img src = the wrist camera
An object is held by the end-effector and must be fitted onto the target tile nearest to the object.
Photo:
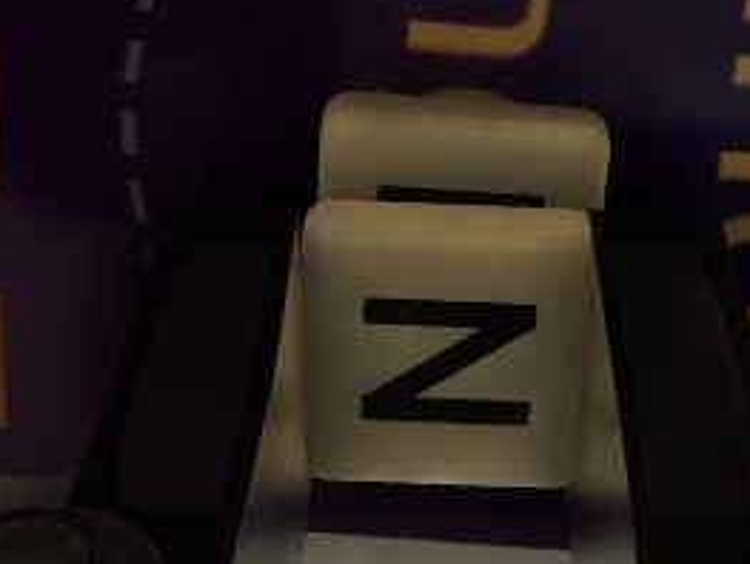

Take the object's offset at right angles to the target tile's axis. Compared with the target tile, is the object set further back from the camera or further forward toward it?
Further back
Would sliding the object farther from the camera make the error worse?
Yes
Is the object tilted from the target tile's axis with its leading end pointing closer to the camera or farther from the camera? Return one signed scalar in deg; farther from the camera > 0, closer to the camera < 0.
0
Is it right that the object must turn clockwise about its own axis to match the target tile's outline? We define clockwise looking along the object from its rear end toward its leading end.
yes
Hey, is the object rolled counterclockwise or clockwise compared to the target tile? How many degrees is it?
2° counterclockwise
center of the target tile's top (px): (456, 254)
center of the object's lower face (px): (447, 335)
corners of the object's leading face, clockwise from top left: (305, 196), (601, 208), (577, 463), (304, 452)
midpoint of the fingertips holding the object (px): (446, 352)
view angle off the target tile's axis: 23°
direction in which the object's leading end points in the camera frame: [0.01, -0.47, 0.88]
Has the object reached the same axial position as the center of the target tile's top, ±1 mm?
no
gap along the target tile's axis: 2.7 mm
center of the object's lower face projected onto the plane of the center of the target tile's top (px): (447, 317)
